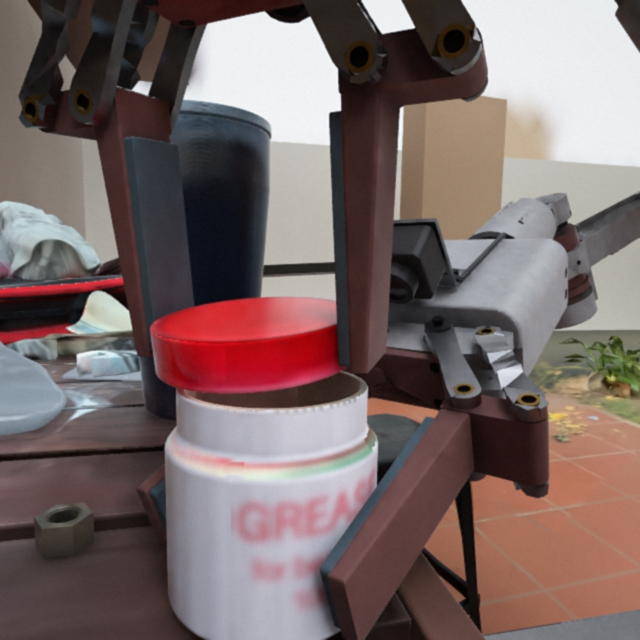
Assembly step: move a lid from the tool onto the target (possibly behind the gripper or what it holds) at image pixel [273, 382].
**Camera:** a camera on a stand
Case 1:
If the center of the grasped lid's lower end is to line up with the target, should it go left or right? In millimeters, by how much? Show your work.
Bottom at [258, 357], target at [273, 382]
Gap along the axis ≈ 5.5 mm
Pushed straight on, it lands at [258, 376]
Its miss has a component of 15.0 px left
Scale that way ≈ 3.61 px/mm
Offset = 15.0 / 3.61 = 4.2 mm
Answer: Right, 4.2 mm
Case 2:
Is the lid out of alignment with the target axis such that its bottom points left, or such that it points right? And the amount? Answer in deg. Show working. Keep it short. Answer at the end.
Bottom at [258, 357]
10 mm back along its center line: [255, 323]
If it were straight, that would be at [258, 322]
The difference has a component of 2.9 px left
At about 3.59 px/mm, that's 2.9 / 3.59 = 0.8 mm
Its rear end leans asin(0.8 / 10) = 5° that way, so its bottom points right
Answer: Right, 5°
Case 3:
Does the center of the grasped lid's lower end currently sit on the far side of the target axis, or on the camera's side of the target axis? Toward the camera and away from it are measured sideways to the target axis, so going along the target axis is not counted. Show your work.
Bottom at [258, 357], target at [273, 382]
Gap along the axis ≈ 5.5 mm
Pushed straight on, it lands at [258, 376]
Its miss has a component of 6.3 px away from the camera
Scale that way ≈ 0.84 px/mm
Offset = 6.3 / 0.84 = 7.5 mm
Answer: Far side
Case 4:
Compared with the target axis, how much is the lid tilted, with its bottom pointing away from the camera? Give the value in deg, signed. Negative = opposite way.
6
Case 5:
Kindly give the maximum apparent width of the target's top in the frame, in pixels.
192 px
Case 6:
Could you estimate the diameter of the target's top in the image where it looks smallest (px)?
46 px
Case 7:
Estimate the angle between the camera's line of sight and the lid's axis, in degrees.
73°
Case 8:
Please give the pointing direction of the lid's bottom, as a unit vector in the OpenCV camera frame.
[0.05, 0.97, 0.22]
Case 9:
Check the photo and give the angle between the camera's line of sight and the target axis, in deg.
76°
